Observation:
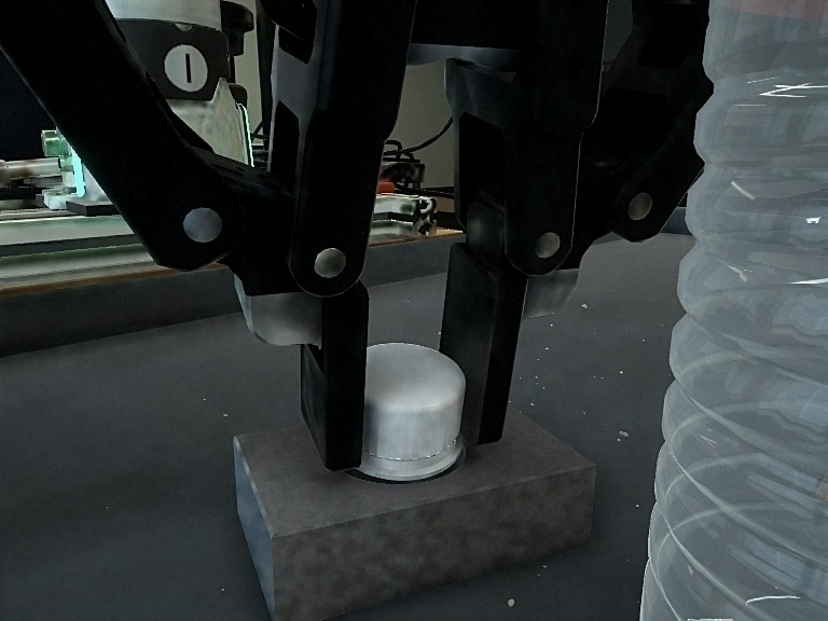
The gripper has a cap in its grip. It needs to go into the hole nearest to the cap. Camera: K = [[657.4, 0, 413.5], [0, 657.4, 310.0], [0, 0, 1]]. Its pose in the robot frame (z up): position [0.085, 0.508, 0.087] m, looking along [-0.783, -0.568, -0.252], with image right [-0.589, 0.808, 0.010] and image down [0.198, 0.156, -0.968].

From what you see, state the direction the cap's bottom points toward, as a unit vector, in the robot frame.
[-0.12, -0.18, -0.98]

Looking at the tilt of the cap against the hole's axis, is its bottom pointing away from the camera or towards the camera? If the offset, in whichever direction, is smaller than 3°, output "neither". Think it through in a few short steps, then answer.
Bottom at [397, 438]
10 mm back along its center line: [400, 398]
If it were straight, that would be at [397, 394]
The difference has a component of 3.7 px towards the camera
At about 1.85 px/mm, that's 3.7 / 1.85 = 2.0 mm
Its upper end leans asin(2.0 / 10) = 12° that way, so its bottom points away from the camera
So: away

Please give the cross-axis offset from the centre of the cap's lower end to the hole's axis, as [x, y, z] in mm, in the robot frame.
[-0.7, -0.3, 0.0]

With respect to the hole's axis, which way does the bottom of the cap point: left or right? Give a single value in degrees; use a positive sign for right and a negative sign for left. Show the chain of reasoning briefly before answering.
Bottom at [397, 438]
10 mm back along its center line: [400, 398]
If it were straight, that would be at [397, 394]
The difference has a component of 3.3 px right
At about 4.88 px/mm, that's 3.3 / 4.88 = 0.7 mm
Its upper end leans asin(0.7 / 10) = 4° that way, so its bottom points left
So: -4

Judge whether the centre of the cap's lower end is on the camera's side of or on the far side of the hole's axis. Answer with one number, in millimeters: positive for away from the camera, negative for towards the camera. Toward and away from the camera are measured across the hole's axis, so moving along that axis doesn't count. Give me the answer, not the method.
-0.7

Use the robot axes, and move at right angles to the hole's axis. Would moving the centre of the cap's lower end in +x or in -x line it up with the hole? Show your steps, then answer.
Move right ≈ 0.3 mm, along [-0.61, 0.79, 0.00]
Move away from the camera ≈ 0.7 mm, along [-0.79, -0.61, 0.00]
x: 0.3 × -0.61 + 0.7 × -0.79 = -0.7 mm
So: -x

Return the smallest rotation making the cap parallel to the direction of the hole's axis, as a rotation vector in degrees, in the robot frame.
[10, -7, 0]

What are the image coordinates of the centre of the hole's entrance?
[398, 449]

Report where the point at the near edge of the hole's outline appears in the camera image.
[398, 484]

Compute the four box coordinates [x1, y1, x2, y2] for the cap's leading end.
[332, 401, 461, 482]

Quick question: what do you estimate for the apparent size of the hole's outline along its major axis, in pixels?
135

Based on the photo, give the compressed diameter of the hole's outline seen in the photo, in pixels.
62

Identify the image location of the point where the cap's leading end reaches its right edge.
[461, 442]

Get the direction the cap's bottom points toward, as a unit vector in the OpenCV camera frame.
[-0.08, 0.89, 0.44]

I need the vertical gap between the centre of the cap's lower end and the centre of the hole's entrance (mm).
3.0
